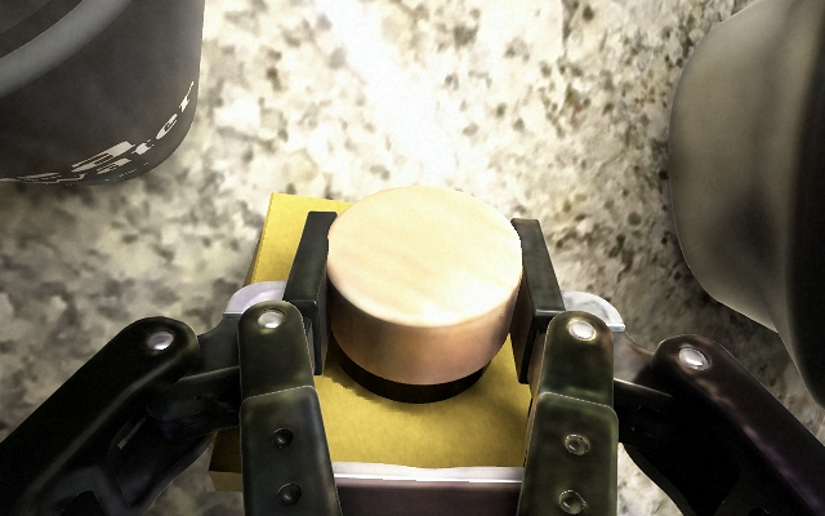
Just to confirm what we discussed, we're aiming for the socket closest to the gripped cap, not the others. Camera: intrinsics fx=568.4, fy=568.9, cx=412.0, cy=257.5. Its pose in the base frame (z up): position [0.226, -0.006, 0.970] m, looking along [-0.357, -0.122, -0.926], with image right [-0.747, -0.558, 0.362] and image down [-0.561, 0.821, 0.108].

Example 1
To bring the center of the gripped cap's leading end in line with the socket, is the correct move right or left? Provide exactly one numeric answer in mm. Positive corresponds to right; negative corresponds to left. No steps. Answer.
-1.2
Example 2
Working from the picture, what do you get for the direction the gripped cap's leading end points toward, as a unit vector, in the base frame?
[-0.63, 0.52, -0.58]
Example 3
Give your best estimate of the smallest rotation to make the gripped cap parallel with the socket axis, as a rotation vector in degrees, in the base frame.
[-6, -11, -3]
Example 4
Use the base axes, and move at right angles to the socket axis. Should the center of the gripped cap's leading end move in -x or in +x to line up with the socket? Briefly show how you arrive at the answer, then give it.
Move right ≈ -1.2 mm, along [-0.88, -0.25, 0.41]
Move away from the camera ≈ 2.7 mm, along [-0.02, -0.84, -0.54]
x: -1.2 × -0.88 + 2.7 × -0.02 = 1.0 mm
So: +x
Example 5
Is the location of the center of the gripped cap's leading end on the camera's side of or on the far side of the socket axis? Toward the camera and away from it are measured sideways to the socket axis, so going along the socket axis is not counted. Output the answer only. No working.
Camera's side
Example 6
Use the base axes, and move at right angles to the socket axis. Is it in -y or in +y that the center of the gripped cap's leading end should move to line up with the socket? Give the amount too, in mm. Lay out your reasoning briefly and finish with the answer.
Move right ≈ -1.2 mm, along [-0.88, -0.25, 0.41]
Move away from the camera ≈ 2.7 mm, along [-0.02, -0.84, -0.54]
y: -1.2 × -0.25 + 2.7 × -0.84 = -2.0 mm
So: -y, 2.0 mm
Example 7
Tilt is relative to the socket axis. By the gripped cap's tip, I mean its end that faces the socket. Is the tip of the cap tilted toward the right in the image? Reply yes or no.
yes
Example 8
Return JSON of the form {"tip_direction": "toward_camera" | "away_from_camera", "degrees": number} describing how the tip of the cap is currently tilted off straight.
{"tip_direction": "toward_camera", "degrees": 7}
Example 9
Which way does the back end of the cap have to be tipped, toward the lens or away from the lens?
Toward the lens
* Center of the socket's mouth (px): (411, 319)
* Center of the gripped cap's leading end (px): (419, 309)
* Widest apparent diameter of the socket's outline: 177 px
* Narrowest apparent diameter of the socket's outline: 151 px
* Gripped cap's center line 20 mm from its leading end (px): (423, 253)
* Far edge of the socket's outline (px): (434, 254)
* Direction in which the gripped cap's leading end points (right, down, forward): [-0.03, 0.72, 0.69]
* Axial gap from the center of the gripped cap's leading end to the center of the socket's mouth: 10.2 mm
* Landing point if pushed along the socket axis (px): (413, 328)
